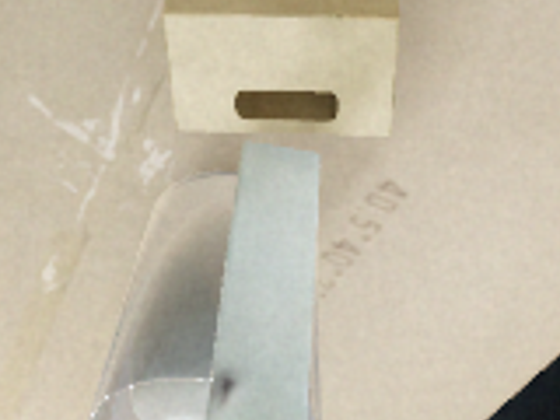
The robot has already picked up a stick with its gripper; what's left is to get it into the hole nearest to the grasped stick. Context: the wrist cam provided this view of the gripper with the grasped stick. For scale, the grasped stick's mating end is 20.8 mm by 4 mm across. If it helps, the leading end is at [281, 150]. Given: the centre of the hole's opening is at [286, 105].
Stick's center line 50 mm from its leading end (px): [264, 301]
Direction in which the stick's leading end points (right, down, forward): [0.05, -0.74, 0.68]
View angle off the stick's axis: 42 degrees
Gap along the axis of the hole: 1.5 mm
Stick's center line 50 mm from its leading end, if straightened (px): [265, 297]
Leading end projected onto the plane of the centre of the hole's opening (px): [281, 147]
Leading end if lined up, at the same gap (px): [285, 109]
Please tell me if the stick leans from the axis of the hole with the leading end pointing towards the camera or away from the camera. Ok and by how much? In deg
Towards, 1 degree
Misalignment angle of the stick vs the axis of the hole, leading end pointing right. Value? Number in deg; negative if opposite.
0
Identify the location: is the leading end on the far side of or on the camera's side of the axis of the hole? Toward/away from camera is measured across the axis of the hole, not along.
Far side
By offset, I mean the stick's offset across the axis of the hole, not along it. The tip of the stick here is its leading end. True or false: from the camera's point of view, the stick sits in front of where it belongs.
False
